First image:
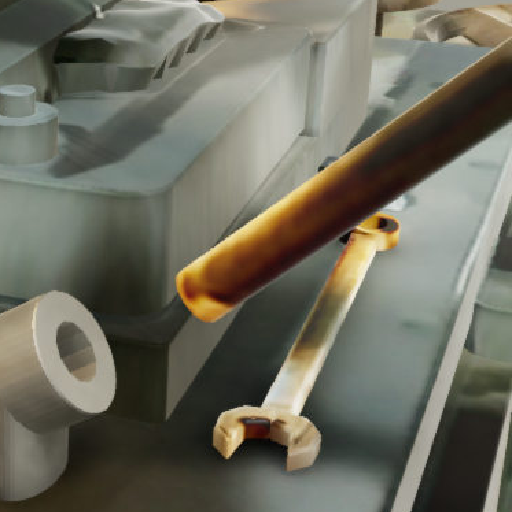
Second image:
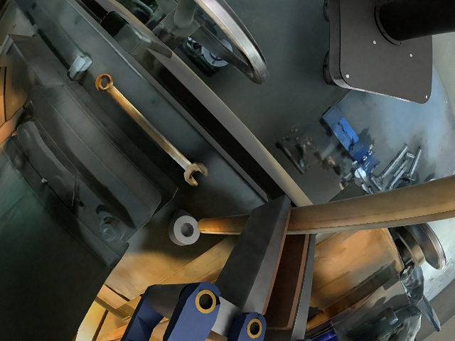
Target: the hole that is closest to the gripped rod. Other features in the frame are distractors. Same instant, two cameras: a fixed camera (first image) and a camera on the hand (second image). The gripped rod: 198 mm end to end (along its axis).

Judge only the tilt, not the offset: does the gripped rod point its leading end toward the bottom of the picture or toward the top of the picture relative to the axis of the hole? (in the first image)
down

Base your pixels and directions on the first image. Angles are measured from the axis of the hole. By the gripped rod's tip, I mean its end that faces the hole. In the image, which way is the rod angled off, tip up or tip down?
Tip down

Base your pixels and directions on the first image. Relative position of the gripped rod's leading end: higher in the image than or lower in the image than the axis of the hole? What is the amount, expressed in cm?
0.04 cm higher

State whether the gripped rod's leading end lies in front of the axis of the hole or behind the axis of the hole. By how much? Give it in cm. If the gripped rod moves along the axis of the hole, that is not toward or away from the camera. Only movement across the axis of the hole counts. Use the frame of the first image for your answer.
0.04 cm in front

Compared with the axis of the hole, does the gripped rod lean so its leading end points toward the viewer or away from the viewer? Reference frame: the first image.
away

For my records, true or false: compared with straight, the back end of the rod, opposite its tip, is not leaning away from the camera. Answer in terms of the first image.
True
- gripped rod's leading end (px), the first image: (196, 296)
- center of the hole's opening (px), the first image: (76, 351)
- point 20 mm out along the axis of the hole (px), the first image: (148, 319)
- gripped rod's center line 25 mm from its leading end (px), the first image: (286, 234)
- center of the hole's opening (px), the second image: (187, 229)
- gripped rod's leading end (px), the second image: (203, 225)
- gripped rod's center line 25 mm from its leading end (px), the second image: (217, 225)
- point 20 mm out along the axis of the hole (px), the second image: (196, 227)
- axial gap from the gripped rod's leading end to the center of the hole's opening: 3.32 cm
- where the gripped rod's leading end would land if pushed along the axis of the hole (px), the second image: (187, 230)
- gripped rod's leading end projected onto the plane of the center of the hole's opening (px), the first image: (74, 350)
